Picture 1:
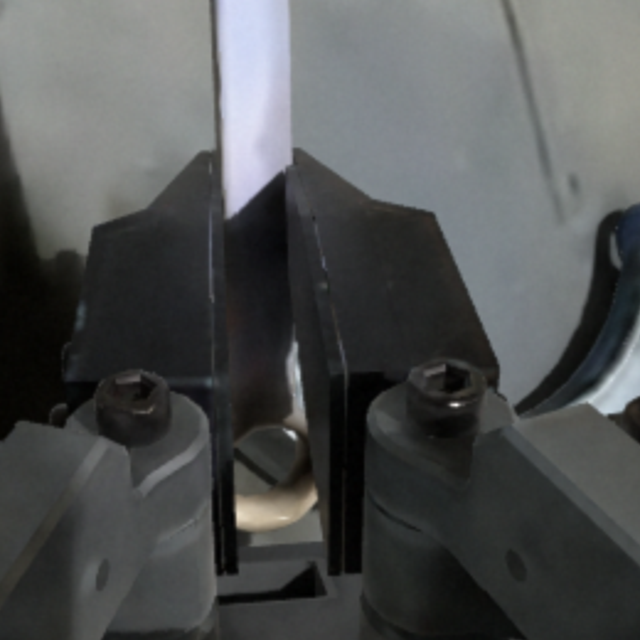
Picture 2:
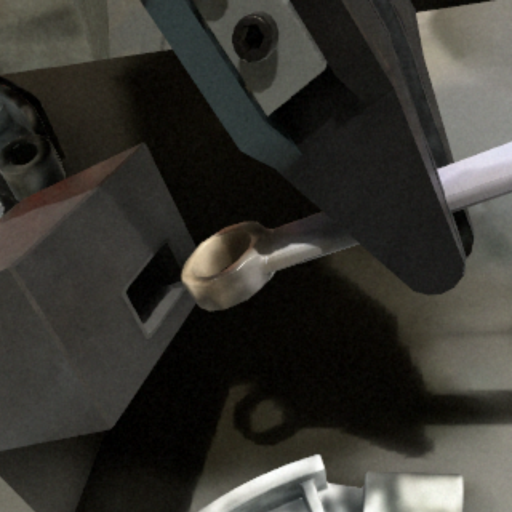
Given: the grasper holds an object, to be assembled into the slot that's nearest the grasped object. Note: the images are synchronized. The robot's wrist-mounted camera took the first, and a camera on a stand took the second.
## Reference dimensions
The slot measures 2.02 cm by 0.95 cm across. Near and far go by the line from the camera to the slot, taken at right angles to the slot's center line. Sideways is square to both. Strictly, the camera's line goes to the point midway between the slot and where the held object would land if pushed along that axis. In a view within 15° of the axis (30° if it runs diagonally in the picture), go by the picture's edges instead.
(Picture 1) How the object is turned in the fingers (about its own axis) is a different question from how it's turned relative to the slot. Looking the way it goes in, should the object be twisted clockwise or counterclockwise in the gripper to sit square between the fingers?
It should be twisted clockwise in the gripper.
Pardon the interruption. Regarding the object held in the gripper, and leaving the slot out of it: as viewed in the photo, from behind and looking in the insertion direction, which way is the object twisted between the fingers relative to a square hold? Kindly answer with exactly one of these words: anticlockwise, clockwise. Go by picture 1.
anticlockwise
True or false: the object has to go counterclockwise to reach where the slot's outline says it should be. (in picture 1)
False.
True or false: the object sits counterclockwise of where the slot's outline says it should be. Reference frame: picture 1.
True.
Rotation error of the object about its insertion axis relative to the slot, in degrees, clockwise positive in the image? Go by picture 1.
-11
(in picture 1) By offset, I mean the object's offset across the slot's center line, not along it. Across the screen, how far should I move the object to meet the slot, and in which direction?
2.5 mm to the left
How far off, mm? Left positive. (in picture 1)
-2.5 mm
